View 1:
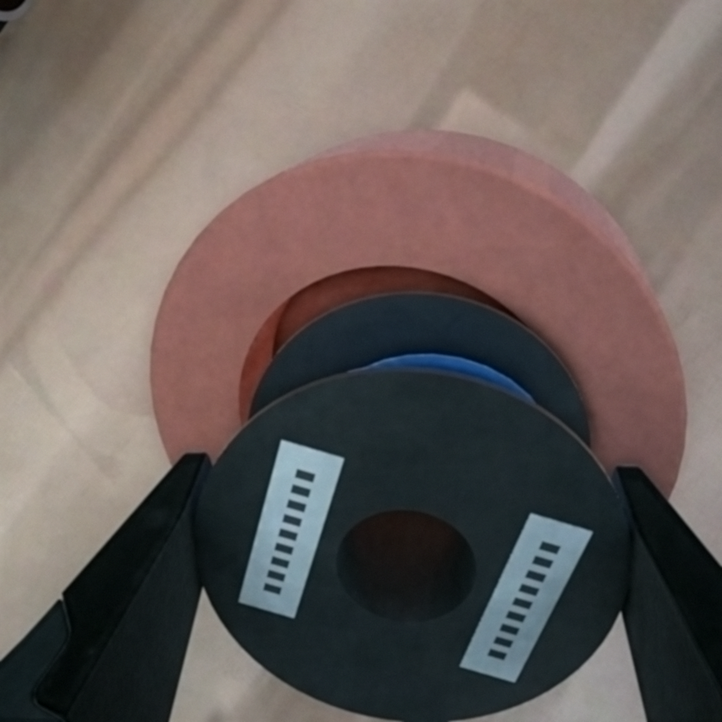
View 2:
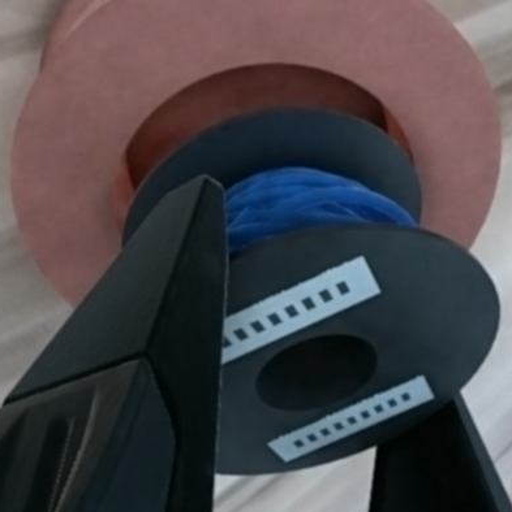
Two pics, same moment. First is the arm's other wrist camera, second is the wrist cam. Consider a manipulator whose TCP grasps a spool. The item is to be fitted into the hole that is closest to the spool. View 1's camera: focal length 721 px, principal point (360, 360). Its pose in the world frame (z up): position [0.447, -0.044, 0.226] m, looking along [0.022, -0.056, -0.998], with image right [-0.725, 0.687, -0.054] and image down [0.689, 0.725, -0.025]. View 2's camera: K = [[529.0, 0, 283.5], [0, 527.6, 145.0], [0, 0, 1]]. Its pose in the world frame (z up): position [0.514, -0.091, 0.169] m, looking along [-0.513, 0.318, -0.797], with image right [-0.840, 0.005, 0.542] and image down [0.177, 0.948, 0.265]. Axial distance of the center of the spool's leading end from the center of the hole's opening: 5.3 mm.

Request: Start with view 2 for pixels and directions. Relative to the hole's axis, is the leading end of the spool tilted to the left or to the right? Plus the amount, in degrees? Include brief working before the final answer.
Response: Leading end at (278, 236)
30 mm back along its center line: (308, 344)
If it were straight, that would be at (297, 336)
The difference has a component of 10.2 px to the right
At about 5.26 px/mm, that's 10.2 / 5.26 = 1.9 mm
Its tail end leans asin(1.9 / 30) = 4° that way, so its leading end points to the left
Final answer: left, 4°
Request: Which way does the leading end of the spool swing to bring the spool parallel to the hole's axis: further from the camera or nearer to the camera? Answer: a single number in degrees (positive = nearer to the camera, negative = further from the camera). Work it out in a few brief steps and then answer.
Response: If it were straight, the spool would be seen about 39° from end-on
It's seen about 45° from end-on
Its tail end leans 45 - 39 = 6° further from the camera, so its leading end points nearer to the camera
Final answer: -6
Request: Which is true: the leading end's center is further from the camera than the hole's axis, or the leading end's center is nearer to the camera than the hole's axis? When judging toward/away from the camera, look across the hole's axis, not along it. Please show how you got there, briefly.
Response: View 2: leading end at (278, 236), hole at (269, 205)
View 1: leading end at (414, 452), hole at (396, 427)
Let g be the gap along the axis, d the offset away from view 2's camera, and s the offset to the right in view 2
s ≈ 0.6 mm
In view 2 it looks 7.5 mm out along the axis: 0.59 g + 0.81 d = 7.5
In view 1 it looks 5.4 mm across the axis (right is positive): 0.97 d + 0.25 s = 5.4
Solving: g = 5.3 mm, d = 5.4 mm
Final answer: further
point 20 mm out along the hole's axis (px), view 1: (376, 477)
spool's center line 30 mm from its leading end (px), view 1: (407, 542)
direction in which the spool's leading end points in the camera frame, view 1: [0.11, -0.41, 0.91]
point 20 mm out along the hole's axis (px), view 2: (280, 260)
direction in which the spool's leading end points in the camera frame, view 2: [-0.21, -0.55, 0.81]
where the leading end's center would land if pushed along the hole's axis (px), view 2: (275, 222)
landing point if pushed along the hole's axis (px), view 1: (418, 439)
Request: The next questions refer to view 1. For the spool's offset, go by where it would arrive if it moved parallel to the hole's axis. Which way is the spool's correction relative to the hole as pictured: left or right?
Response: Left
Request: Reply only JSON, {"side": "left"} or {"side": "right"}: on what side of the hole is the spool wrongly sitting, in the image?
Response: {"side": "right"}
